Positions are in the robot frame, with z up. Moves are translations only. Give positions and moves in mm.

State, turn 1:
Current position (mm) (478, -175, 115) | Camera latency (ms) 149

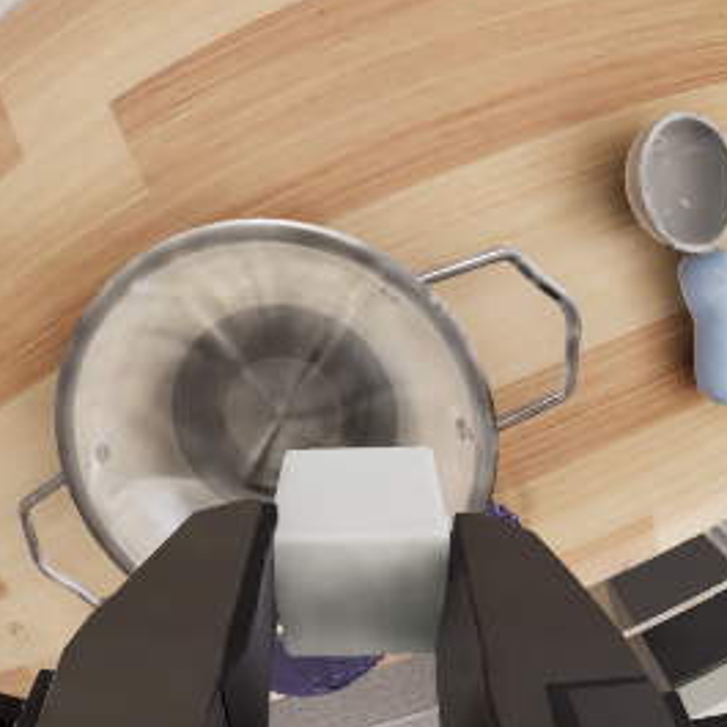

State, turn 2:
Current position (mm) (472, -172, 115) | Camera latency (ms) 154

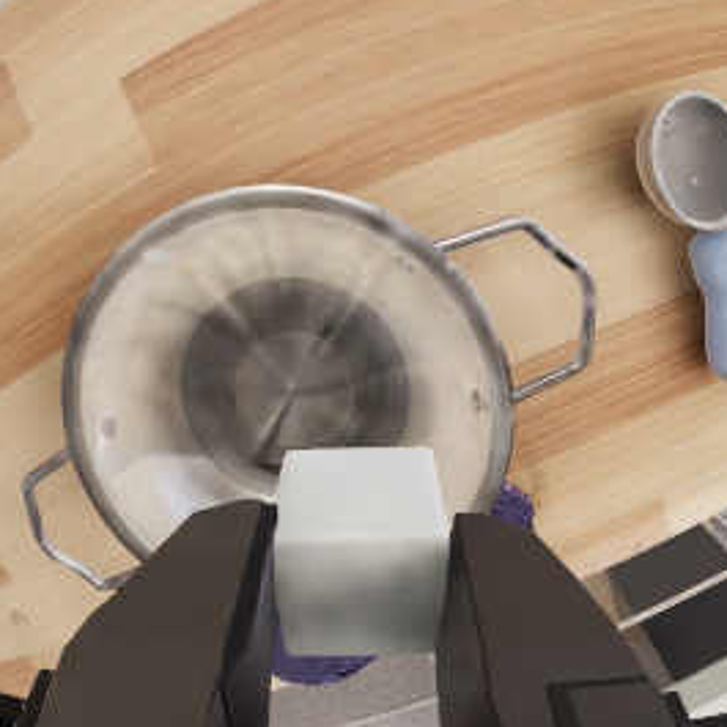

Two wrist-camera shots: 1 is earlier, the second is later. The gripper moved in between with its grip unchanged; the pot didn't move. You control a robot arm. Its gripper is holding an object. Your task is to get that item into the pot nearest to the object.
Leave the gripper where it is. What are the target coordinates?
(472, -172, 115)

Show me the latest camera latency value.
154 ms
